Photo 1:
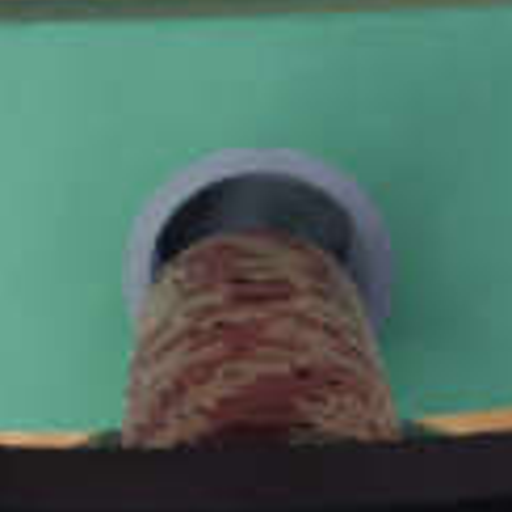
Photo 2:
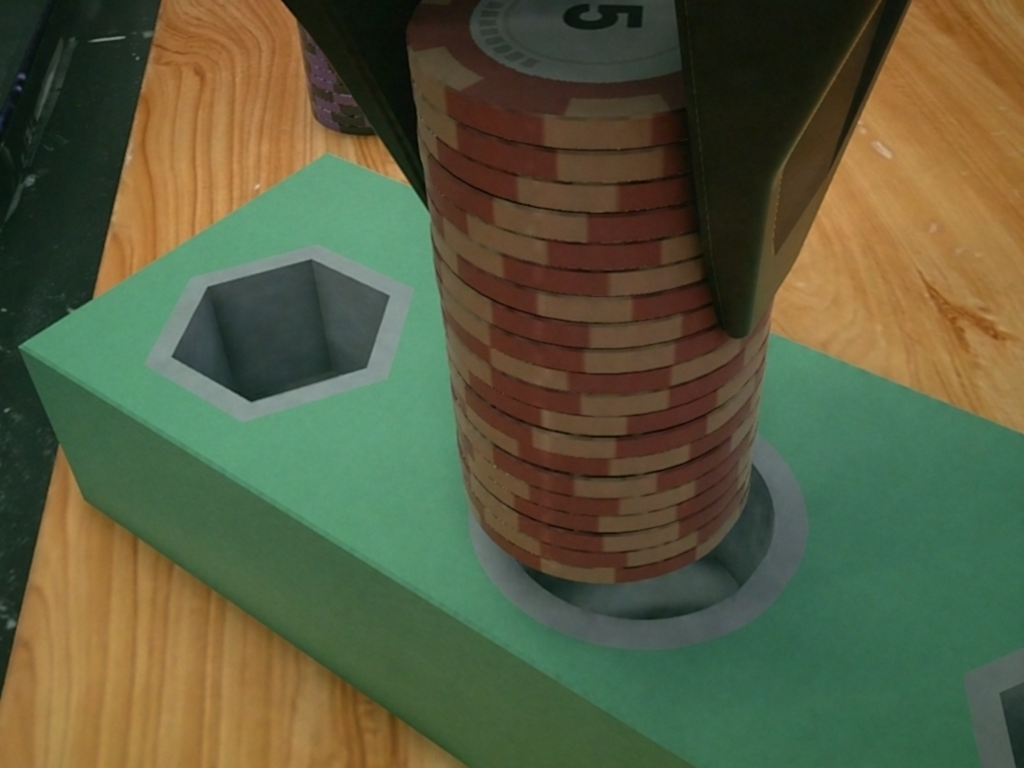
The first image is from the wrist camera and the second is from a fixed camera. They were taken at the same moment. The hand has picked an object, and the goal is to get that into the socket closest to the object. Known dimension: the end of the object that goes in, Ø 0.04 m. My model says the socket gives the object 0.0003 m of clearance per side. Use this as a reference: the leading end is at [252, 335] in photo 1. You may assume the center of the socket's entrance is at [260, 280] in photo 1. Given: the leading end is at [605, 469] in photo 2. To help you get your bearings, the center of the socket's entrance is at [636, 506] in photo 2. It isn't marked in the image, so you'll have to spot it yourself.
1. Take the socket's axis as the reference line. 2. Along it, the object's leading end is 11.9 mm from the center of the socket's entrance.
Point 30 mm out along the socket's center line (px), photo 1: [268, 346]
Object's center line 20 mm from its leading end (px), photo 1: [256, 388]
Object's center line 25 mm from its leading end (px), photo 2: [604, 332]
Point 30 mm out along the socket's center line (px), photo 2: [645, 353]
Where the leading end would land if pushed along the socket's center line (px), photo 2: [603, 525]
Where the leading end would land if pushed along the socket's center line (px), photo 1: [250, 310]
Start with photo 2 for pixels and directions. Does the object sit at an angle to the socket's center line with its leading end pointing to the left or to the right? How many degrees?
Right, 1°
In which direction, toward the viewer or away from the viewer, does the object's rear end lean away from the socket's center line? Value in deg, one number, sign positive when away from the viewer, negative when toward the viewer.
-1
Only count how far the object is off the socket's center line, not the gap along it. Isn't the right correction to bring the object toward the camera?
No
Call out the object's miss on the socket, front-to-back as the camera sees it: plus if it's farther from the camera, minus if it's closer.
-4.0 mm
